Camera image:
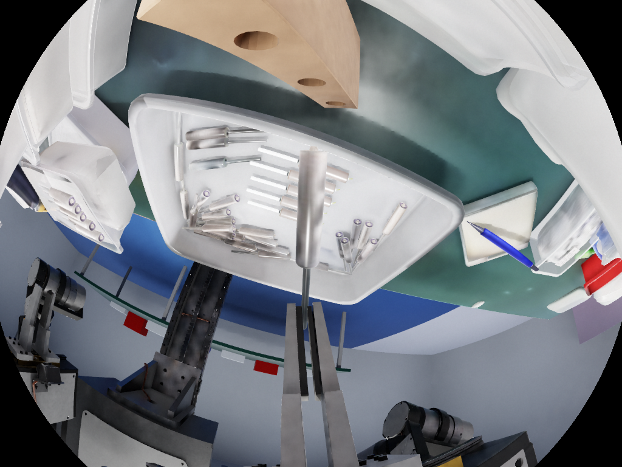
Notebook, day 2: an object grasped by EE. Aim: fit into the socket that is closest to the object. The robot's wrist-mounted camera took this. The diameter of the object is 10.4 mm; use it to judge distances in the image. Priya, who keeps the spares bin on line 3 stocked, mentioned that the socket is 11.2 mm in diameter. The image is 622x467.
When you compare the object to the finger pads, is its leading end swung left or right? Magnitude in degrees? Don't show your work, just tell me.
4 degrees right

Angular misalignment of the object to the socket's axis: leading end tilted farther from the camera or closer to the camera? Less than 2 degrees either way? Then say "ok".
ok

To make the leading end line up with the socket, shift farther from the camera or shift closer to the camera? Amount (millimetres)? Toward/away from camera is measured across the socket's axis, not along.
4.4 mm farther

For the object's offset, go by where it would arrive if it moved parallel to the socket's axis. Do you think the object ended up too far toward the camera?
Yes

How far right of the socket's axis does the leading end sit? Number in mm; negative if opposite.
2.2

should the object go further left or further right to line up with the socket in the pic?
further left
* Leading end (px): (313, 145)
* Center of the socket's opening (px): (311, 82)
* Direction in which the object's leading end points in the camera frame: [0.06, -0.93, -0.37]
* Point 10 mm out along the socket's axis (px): (310, 105)
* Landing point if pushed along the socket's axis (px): (317, 79)
